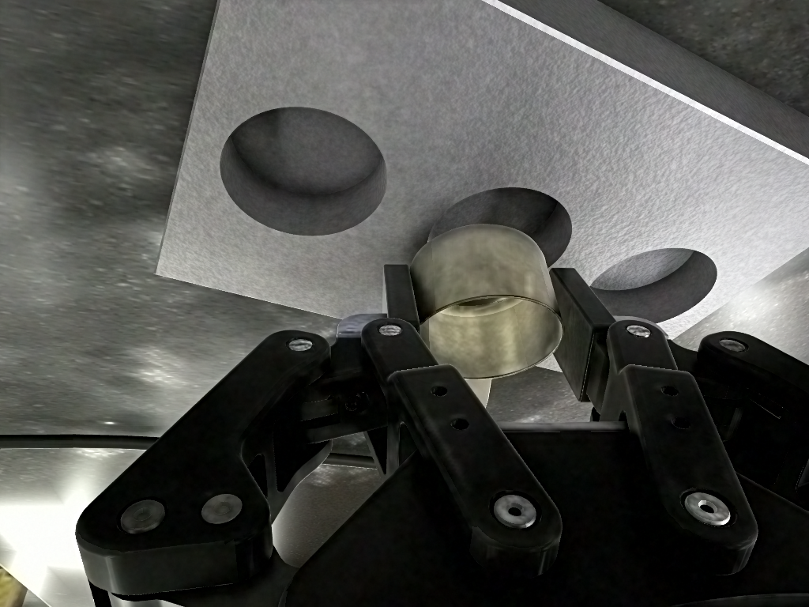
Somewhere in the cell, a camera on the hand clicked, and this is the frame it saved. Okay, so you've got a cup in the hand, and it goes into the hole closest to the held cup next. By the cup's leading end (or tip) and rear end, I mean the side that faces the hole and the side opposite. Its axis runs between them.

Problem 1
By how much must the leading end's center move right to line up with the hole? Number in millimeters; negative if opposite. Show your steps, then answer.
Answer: Leading end at [474, 263], hole at [499, 242]
Gap along the axis ≈ 3.3 mm
Pushed straight in, it lands at [473, 255]
Its miss has a component of 27.7 px left
Scale that way ≈ 3.43 px/mm
Offset = 27.7 / 3.43 = 8.1 mm
=> 8.1
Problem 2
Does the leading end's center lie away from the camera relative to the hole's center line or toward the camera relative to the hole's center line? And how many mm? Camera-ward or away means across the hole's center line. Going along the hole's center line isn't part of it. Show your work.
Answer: Leading end at [474, 263], hole at [499, 242]
Gap along the axis ≈ 3.3 mm
Pushed straight in, it lands at [473, 255]
Its miss has a component of 8.6 px away from the camera
Scale that way ≈ 2.25 px/mm
Offset = 8.6 / 2.25 = 3.8 mm
=> Away, 3.8 mm
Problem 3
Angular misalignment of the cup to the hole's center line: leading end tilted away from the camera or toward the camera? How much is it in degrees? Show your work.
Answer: Leading end at [474, 263]
20 mm back along its center line: [482, 319]
If it were straight, that would be at [482, 318]
The difference has a component of 0.5 px away from the camera
At about 2.09 px/mm, that's 0.5 / 2.09 = 0.2 mm
Its rear end leans asin(0.2 / 20) = 1° that way, so its leading end points toward the camera
=> Toward, 1 deg
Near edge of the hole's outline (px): [491, 189]
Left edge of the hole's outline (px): [428, 254]
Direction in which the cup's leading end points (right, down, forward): [-0.04, -0.80, 0.59]
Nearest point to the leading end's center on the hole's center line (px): [500, 250]
